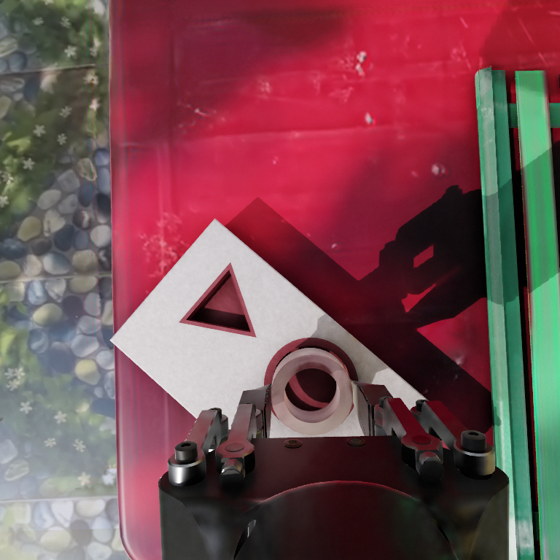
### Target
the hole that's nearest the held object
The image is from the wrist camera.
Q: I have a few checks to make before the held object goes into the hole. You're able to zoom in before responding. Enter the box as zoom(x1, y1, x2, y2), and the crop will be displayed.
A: zoom(240, 320, 410, 490)
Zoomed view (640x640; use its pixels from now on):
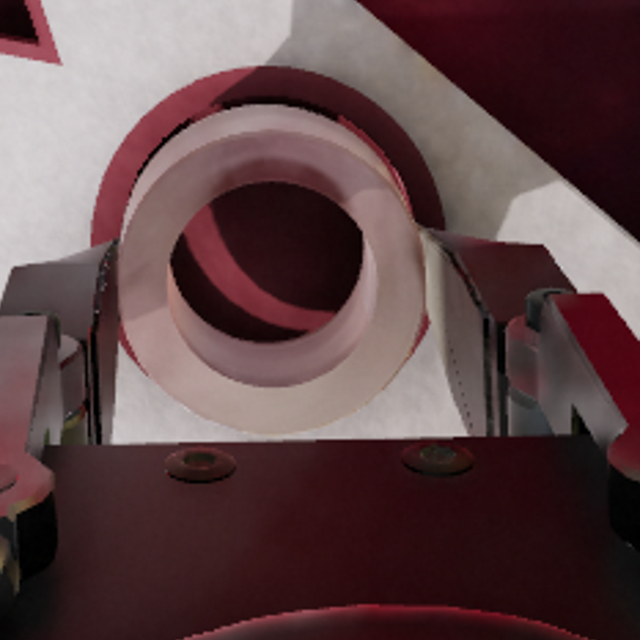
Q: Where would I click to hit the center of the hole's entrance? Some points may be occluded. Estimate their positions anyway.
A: [267, 244]
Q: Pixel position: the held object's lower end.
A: [266, 247]
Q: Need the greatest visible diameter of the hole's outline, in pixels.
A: 301 px
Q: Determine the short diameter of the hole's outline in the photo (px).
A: 293 px
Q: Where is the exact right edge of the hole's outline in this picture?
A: [416, 246]
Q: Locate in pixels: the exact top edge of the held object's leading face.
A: [266, 103]
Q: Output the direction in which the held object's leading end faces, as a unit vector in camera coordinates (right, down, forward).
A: [0.02, -0.06, 1.00]
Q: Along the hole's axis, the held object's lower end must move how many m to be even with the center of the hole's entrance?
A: Hard to tell when looking along the axis: roughly 0.0000 to 0.0080 m. A look from the side would help.
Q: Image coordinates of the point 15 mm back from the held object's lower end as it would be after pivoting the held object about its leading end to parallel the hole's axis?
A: [268, 267]
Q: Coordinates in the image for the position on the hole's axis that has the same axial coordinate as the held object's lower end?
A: [268, 250]
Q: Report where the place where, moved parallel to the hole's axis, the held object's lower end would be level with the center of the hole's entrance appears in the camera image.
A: [265, 241]
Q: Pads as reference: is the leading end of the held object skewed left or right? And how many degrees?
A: 0 deg
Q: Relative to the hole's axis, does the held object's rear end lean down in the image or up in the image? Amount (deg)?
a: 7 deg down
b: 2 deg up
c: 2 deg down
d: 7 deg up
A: a
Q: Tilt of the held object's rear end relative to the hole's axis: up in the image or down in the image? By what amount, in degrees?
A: down, 7 deg
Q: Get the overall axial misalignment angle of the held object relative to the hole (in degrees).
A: 7 deg
